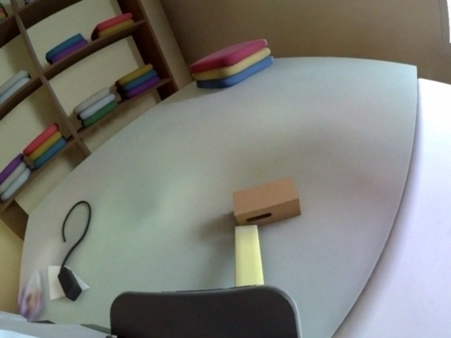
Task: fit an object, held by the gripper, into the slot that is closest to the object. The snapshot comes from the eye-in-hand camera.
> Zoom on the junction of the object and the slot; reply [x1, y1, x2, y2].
[220, 190, 330, 300]
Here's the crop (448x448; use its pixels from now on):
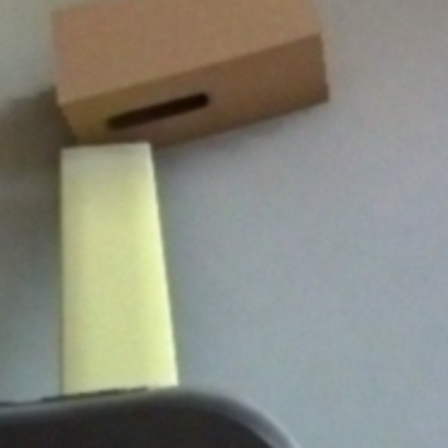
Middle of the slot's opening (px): x=157, y=112
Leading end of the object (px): x=104, y=149
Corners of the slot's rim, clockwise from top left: x=103, y=118, x=206, y=91, x=211, y=105, x=110, y=132
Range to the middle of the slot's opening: 24.3 cm
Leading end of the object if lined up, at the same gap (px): x=159, y=122
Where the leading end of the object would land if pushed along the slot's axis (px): x=103, y=138

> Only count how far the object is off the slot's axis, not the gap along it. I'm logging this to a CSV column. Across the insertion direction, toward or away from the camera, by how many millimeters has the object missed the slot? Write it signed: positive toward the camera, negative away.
-8.5

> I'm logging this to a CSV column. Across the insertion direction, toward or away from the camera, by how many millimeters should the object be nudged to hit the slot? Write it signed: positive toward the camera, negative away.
8.5

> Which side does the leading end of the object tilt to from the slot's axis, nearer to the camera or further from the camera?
Further

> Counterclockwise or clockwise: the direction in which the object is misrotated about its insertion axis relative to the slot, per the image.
clockwise

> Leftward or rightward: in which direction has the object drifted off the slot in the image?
Leftward

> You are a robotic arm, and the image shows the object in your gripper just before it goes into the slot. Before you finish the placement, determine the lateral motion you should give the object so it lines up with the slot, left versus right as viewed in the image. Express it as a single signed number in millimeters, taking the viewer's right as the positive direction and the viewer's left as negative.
+16.8 mm

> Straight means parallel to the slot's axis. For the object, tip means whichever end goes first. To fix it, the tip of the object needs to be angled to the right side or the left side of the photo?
It needs to be angled to the left side.

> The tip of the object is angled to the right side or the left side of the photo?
It is angled to the right side.
